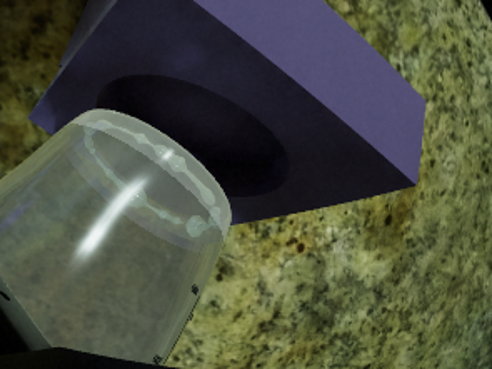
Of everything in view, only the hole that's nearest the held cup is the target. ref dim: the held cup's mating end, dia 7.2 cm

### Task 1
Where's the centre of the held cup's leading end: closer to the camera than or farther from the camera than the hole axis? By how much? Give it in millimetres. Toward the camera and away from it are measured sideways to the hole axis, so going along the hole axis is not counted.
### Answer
10.7 mm farther
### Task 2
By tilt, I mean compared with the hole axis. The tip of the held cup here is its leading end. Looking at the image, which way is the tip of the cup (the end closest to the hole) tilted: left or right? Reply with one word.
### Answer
right
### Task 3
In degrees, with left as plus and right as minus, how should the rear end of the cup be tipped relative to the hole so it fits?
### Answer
-11°
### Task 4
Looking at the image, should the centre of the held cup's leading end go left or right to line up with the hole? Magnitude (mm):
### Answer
6.8 mm right
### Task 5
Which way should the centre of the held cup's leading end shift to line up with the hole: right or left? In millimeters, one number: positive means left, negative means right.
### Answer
-6.8
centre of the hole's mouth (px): (188, 144)
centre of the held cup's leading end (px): (156, 169)
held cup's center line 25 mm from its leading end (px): (115, 222)
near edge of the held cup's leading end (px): (170, 133)
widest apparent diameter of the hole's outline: 206 px
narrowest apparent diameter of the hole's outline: 97 px
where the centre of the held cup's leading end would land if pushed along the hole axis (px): (166, 148)
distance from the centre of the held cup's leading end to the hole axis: 12.7 mm
